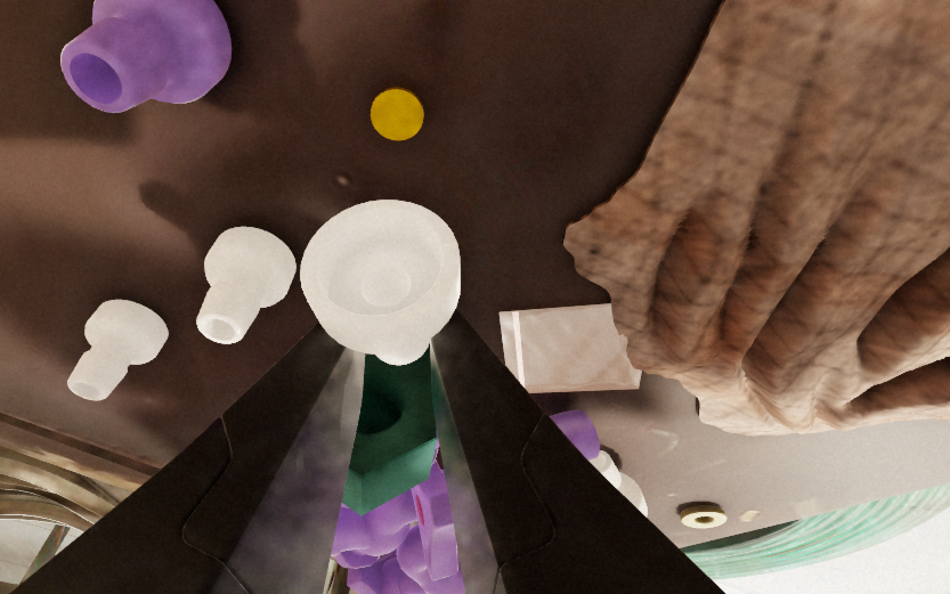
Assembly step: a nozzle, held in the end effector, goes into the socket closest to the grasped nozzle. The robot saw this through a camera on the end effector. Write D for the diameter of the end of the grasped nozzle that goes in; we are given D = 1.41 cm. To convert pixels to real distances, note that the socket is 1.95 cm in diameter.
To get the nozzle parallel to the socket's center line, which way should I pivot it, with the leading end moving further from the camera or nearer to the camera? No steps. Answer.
Nearer

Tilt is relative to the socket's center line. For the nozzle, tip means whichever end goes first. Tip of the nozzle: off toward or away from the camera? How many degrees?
Away, 14°

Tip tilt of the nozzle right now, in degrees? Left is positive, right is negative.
-10°

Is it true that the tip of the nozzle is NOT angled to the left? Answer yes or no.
yes

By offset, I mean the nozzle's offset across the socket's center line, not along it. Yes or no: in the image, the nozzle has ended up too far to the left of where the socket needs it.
No

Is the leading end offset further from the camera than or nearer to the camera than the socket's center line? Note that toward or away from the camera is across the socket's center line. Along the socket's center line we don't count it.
Nearer

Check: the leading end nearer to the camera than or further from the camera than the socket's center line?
Nearer

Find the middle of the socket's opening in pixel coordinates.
(367, 398)

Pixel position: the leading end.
(400, 337)

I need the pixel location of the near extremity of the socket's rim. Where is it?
(364, 434)

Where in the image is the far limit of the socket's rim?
(369, 366)

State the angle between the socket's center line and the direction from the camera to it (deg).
32

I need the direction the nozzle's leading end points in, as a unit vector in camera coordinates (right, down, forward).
[0.12, 0.57, 0.81]

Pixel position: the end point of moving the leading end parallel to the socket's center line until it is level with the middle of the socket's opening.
(393, 419)

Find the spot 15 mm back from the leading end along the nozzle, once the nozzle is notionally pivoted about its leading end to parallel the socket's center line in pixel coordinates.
(405, 284)
